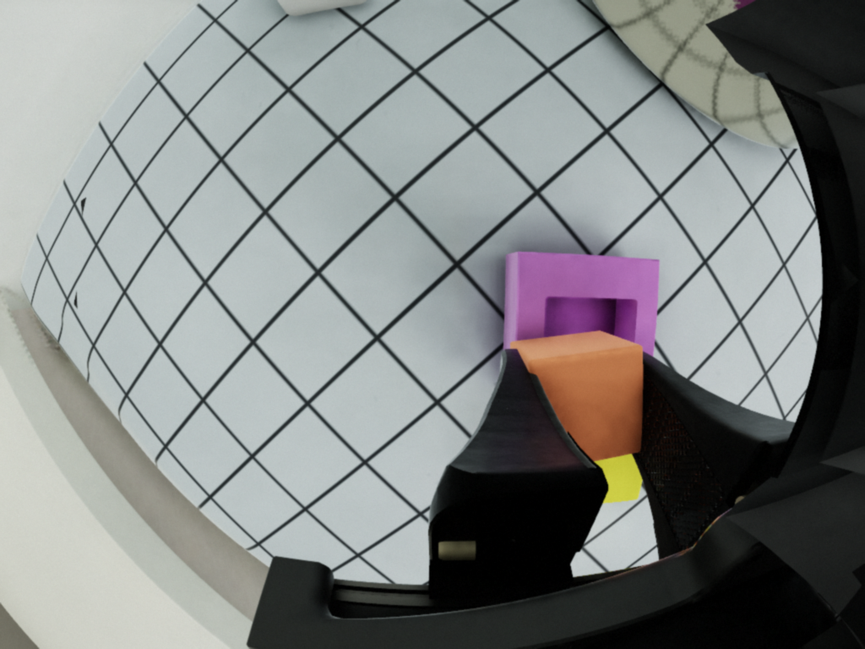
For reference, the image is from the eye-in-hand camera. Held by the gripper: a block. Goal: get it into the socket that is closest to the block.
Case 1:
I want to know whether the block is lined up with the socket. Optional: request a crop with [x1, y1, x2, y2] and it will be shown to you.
[410, 220, 670, 480]
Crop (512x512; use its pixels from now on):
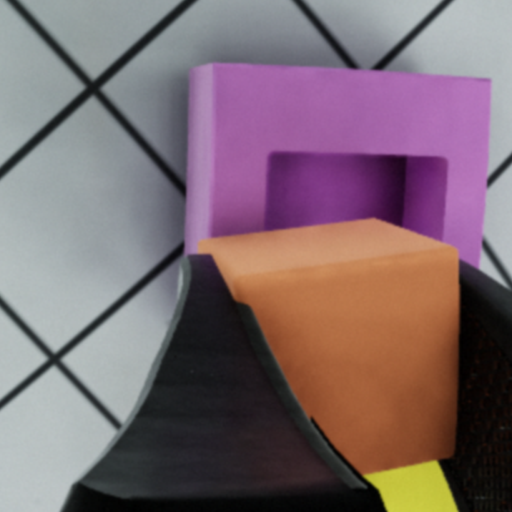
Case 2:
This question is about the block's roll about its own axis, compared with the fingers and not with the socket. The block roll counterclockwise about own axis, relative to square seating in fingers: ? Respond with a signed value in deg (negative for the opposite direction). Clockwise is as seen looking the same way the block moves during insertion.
6.3
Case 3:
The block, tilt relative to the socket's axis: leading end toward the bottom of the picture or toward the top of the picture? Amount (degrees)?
1.4° down
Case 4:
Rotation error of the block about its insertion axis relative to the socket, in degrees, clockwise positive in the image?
-7.2
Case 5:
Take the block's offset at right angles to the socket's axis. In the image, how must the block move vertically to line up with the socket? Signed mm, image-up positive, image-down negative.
+13 mm
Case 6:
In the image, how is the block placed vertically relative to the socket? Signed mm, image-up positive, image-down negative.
-13 mm
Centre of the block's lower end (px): (294, 318)
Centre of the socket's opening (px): (356, 249)
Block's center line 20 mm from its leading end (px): (328, 349)
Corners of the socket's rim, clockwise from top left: (267, 150), (448, 156), (432, 338), (256, 342)
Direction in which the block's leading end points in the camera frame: [0.03, -0.11, 0.99]
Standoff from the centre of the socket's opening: 1 mm
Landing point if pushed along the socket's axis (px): (292, 316)
